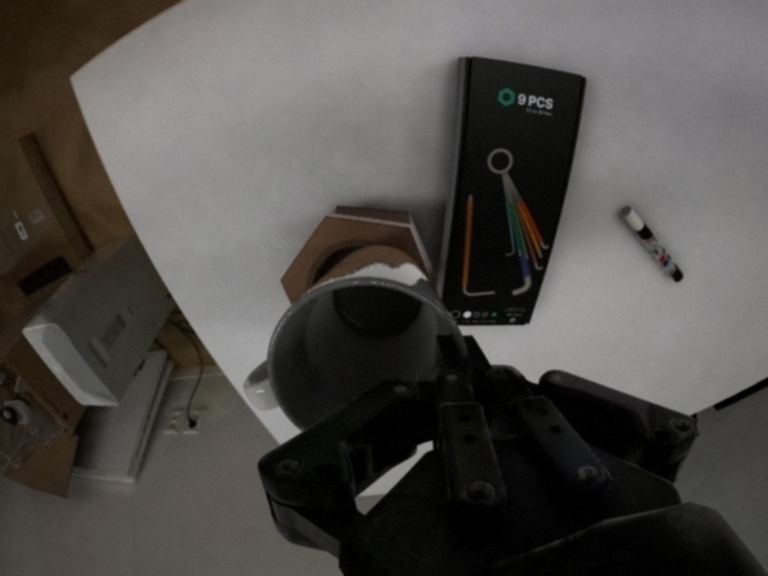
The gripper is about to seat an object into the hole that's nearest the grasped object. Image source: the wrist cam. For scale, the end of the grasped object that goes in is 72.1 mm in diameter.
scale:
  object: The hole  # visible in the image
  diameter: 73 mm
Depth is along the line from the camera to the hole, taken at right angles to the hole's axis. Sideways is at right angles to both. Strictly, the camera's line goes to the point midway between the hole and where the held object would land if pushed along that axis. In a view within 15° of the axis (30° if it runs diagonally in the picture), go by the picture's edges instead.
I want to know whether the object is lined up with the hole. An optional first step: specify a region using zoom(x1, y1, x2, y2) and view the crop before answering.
zoom(230, 170, 500, 440)
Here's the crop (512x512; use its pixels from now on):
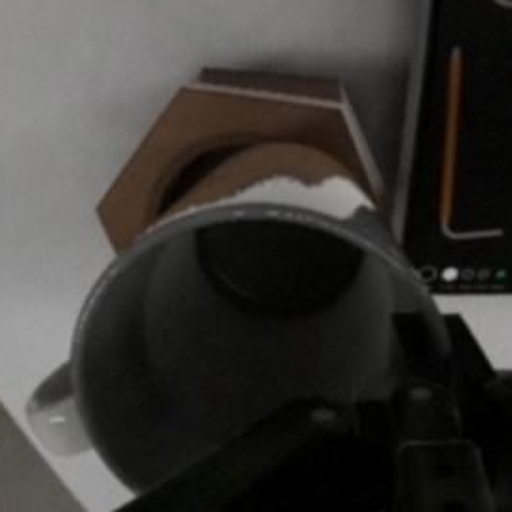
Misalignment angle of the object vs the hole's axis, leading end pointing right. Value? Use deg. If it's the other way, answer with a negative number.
-4
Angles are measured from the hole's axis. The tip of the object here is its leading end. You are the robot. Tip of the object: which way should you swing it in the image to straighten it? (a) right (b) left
a
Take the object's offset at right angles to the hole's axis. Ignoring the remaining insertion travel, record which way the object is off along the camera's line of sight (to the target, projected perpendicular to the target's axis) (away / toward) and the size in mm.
Toward, 11.7 mm
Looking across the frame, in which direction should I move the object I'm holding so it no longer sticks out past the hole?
To the left.
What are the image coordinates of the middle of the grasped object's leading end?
(281, 232)
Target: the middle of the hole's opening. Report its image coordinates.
(242, 233)
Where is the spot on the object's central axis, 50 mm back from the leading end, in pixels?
(275, 276)
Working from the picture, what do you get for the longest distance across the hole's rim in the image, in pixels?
178 px
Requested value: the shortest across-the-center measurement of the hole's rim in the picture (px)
169 px
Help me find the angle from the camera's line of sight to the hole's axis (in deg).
18°
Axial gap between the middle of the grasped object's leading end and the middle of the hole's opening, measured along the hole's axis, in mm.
Unclear from this far: roughly 7 to 37 mm. A closer look would settle it.
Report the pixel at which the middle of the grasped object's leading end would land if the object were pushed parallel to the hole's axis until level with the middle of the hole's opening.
(285, 223)
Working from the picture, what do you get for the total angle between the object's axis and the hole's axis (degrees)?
4°
